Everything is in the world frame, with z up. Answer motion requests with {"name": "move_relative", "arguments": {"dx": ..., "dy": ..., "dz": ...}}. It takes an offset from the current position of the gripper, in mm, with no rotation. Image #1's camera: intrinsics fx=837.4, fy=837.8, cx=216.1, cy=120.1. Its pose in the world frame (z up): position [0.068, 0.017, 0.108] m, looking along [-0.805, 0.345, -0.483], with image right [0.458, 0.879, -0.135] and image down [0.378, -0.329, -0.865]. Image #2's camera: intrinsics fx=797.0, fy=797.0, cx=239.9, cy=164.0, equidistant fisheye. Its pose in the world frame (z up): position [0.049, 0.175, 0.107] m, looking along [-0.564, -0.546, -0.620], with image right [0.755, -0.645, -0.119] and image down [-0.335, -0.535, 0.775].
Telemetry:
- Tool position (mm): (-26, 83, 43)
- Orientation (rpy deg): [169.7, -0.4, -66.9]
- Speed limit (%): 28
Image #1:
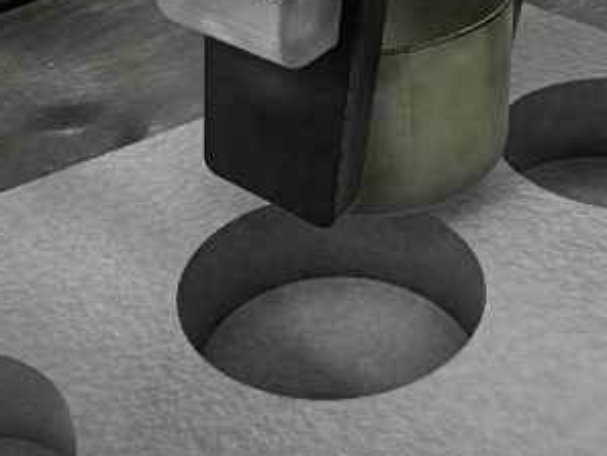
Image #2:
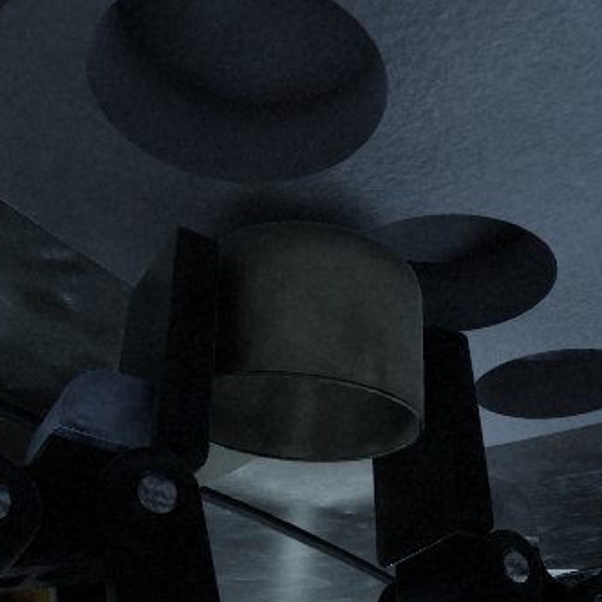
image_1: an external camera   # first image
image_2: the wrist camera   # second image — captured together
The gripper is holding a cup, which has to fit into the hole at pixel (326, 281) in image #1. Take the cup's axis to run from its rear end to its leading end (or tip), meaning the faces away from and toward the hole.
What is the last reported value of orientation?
[169.7, -0.4, -66.9]
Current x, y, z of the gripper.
(-26, 83, 43)
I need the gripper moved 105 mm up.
{"name": "move_relative", "arguments": {"dx": 0, "dy": 0, "dz": 105}}
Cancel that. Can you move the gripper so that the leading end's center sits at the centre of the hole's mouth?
{"name": "move_relative", "arguments": {"dx": 16, "dy": -20, "dz": -4}}
